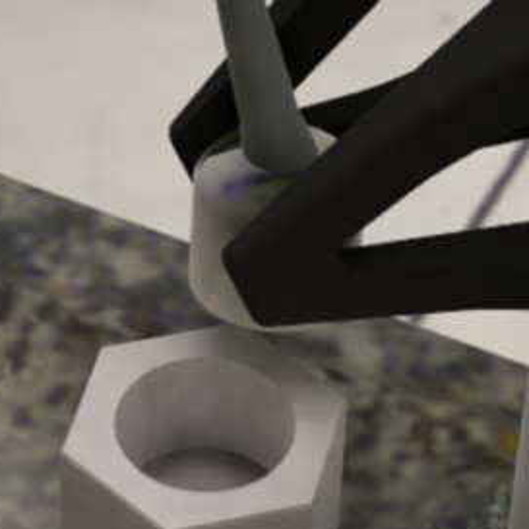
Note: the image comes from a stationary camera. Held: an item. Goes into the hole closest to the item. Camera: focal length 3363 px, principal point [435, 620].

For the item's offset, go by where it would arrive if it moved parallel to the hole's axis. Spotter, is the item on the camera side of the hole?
No
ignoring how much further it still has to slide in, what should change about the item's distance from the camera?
make it closer
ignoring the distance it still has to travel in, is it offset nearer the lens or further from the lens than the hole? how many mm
further from the lens, 20.8 mm
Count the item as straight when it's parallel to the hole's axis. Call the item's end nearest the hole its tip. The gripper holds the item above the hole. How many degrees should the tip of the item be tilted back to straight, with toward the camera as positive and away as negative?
-9.1°
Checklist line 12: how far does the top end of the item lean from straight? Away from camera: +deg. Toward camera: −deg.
9.1°
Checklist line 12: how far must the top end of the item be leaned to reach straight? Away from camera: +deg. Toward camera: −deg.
-9.1°
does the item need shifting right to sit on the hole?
no
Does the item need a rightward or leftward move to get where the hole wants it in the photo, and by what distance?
Leftward, 9.3 mm
